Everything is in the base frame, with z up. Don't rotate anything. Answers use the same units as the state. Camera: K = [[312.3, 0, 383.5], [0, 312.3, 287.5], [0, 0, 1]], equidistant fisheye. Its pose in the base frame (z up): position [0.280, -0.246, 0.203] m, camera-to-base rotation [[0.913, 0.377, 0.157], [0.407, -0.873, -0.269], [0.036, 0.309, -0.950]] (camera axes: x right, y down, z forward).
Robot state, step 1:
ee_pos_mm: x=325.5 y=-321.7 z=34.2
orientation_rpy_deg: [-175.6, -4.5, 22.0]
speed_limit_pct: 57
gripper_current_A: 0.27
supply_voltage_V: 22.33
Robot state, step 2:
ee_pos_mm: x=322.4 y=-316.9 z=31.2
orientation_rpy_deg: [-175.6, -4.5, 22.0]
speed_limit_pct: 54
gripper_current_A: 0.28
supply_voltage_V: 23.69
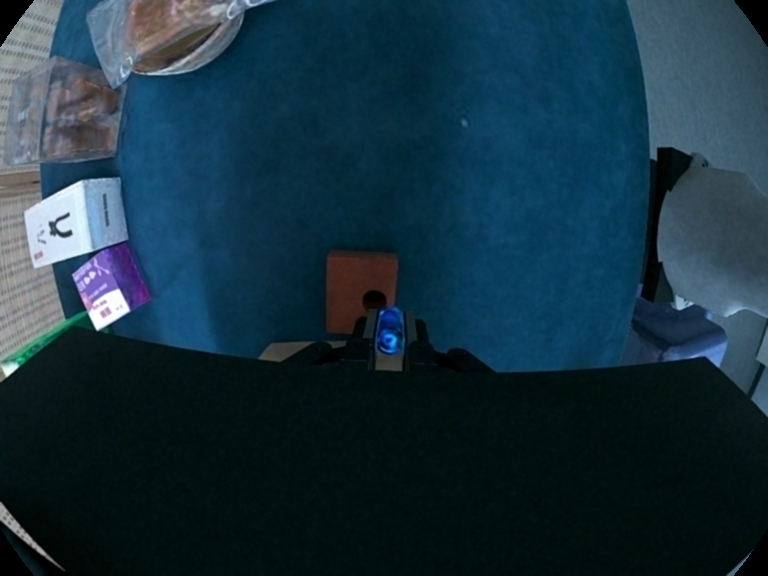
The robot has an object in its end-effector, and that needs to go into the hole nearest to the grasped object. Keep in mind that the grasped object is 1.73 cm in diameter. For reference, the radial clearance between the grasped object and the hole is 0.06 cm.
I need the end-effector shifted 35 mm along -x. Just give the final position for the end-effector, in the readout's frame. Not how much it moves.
x=287.4 y=-316.9 z=31.2
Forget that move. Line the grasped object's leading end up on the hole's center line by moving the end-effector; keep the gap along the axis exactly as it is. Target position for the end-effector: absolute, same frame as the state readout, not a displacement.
x=311.4 y=-319.2 z=31.2
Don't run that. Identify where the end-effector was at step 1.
x=325.5 y=-321.7 z=34.2
